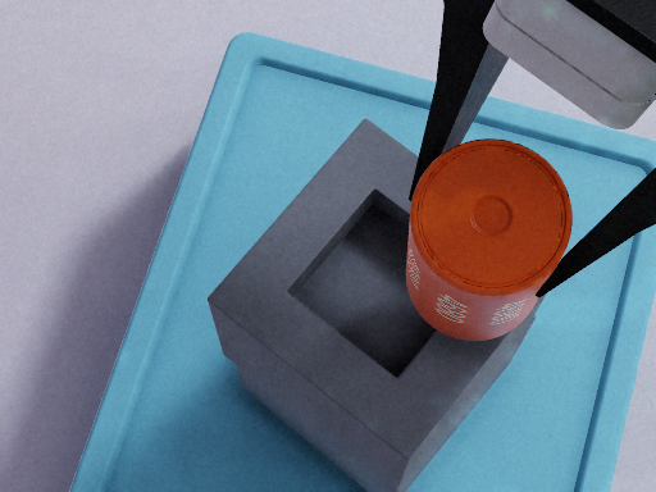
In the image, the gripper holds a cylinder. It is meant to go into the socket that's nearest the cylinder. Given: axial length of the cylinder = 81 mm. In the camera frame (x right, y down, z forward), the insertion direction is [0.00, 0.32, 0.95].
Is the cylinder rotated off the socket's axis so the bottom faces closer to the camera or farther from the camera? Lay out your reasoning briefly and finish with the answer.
If it were straight, the cylinder would be seen about 18° from end-on
It's seen about 13° from end-on
Its upper end leans 18 - 13 = 5° closer to the camera, so its bottom points farther from the camera
Answer: farther
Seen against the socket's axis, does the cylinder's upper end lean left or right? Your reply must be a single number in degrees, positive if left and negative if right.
1
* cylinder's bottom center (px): x=473, y=274
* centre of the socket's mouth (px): x=385, y=281
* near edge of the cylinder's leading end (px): x=457, y=339
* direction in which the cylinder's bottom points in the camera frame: [0.04, 0.23, 0.97]
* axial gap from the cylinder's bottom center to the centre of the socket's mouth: 10.9 mm
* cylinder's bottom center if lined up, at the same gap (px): x=387, y=271
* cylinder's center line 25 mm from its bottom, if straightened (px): x=481, y=252
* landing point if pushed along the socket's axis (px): x=469, y=284
